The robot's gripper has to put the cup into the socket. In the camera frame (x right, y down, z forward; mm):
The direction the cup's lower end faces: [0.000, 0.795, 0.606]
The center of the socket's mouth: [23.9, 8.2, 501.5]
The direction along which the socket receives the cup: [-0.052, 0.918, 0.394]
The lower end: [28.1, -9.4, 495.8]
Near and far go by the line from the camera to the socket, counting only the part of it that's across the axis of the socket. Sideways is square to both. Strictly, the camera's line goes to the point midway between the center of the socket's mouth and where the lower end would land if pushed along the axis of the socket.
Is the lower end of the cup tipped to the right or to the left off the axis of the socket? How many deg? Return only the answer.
right, 2 degrees
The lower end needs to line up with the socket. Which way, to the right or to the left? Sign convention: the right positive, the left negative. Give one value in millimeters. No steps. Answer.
-3
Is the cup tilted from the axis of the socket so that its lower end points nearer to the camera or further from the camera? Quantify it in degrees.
further, 14 degrees
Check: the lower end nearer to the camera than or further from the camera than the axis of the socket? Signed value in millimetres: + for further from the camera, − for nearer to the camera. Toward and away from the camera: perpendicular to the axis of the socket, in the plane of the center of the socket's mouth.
2
